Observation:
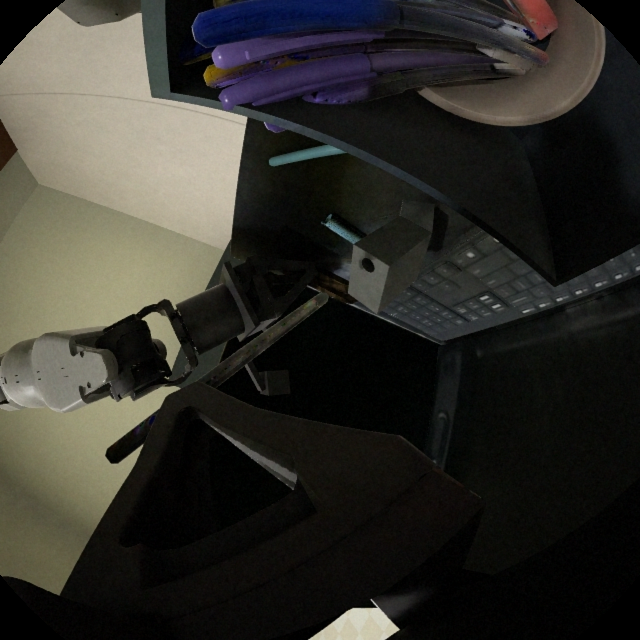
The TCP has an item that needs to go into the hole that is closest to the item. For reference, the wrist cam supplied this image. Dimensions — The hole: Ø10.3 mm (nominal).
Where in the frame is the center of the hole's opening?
(368, 265)
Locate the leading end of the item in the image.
(325, 296)
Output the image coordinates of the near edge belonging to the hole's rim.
(372, 262)
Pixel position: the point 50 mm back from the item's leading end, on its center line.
(269, 337)
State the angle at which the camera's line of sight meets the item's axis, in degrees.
38 degrees
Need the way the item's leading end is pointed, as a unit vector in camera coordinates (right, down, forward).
[0.52, -0.43, 0.74]
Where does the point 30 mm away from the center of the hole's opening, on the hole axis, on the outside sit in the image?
(335, 289)
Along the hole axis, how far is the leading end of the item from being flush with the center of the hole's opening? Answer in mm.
36 mm
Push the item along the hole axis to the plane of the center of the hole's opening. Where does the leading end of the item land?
(364, 267)
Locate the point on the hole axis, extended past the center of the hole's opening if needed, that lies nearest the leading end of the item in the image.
(328, 294)
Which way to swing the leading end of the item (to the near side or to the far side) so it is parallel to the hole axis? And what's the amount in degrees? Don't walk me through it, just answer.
Near side, 23 degrees
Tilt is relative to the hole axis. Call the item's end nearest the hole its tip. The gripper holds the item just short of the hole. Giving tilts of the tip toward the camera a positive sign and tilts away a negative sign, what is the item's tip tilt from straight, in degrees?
-23°
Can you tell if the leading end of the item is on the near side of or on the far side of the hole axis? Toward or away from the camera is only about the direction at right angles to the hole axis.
Far side
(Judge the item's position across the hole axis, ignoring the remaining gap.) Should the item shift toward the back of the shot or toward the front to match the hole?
Toward the front
